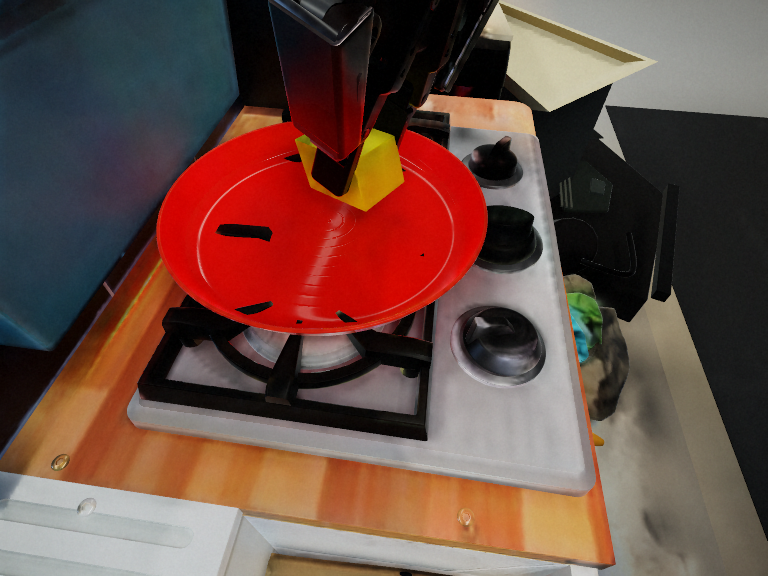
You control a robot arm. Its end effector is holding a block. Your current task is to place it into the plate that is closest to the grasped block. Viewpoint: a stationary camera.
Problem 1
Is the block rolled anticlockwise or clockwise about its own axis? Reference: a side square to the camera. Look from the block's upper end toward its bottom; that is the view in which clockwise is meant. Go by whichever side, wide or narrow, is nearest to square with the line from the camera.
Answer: clockwise
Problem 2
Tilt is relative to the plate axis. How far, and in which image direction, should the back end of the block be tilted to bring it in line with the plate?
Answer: 3° to the left
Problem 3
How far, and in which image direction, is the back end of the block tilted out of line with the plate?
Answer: 3° to the right
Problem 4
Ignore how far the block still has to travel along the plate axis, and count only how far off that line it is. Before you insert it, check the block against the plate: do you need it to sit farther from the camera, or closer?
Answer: Closer
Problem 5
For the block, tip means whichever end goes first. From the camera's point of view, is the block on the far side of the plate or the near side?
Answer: The far side
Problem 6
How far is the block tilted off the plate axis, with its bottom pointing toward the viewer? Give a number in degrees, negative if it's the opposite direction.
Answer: 5
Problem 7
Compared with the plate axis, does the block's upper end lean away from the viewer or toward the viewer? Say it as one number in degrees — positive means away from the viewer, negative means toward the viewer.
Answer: 5
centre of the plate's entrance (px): x=326, y=199
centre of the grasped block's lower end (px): x=358, y=184
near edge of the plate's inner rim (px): x=330, y=328
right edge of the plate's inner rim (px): x=479, y=192
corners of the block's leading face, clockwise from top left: x=309, y=187, x=351, y=160, x=404, y=181, x=365, y=212
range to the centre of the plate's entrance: 25.5 cm
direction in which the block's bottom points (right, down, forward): [-0.06, 0.71, 0.70]
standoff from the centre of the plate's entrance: 3.0 mm
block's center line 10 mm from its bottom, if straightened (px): x=357, y=170
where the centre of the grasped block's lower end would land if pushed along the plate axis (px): x=358, y=188
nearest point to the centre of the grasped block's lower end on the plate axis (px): x=326, y=195
